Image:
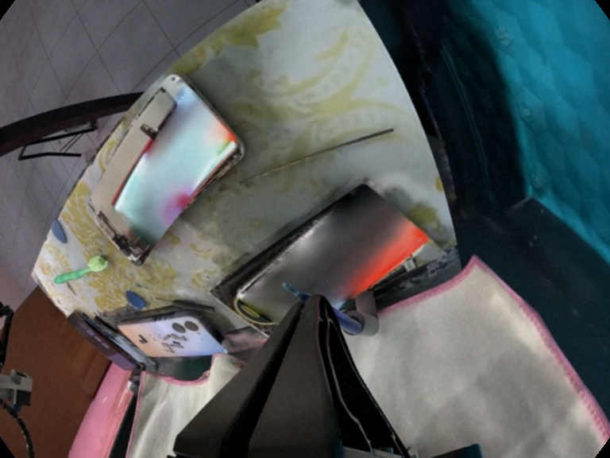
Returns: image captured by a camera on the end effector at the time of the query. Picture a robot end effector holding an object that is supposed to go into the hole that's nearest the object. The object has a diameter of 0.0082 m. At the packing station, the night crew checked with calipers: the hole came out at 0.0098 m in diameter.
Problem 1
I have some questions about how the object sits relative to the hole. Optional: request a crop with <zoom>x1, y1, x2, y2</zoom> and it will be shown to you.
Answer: <zoom>320, 270, 420, 370</zoom>
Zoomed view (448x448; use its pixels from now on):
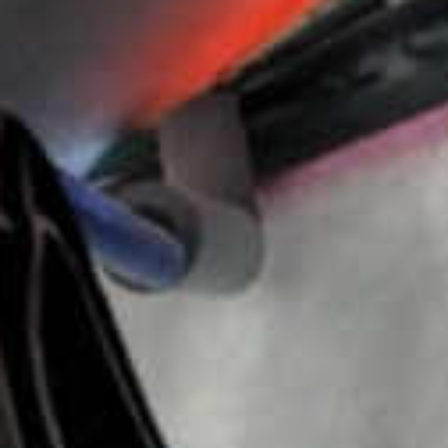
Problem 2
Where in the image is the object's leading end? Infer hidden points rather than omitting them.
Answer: [158, 261]
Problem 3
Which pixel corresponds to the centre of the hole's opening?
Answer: [145, 237]
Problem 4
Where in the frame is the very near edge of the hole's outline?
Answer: [176, 242]
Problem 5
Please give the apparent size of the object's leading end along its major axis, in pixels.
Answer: 55 px
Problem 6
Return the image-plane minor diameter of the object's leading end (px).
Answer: 50 px
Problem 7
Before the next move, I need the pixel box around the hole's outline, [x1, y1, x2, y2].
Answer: [115, 204, 177, 269]
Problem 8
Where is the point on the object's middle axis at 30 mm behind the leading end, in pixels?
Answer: [90, 220]
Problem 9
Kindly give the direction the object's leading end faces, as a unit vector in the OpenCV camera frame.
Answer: [0.45, 0.50, 0.74]
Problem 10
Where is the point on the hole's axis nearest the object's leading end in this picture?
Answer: [142, 236]
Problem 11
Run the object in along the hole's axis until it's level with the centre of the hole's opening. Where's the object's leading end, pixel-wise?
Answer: [162, 261]
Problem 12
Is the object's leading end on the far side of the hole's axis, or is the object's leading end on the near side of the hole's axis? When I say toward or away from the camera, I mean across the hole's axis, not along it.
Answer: Near side
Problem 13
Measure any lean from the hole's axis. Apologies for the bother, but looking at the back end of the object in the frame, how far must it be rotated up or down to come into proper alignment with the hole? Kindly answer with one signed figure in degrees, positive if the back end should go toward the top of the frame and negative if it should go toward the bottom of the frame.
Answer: -7°
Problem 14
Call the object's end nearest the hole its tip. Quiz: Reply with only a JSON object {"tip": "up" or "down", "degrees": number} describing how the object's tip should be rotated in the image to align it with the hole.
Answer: {"tip": "up", "degrees": 7}
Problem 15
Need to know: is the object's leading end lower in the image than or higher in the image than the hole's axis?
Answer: Lower
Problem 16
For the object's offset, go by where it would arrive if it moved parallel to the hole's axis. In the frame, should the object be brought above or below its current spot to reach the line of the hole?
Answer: Above
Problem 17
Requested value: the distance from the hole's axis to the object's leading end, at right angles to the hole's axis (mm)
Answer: 4.6 mm
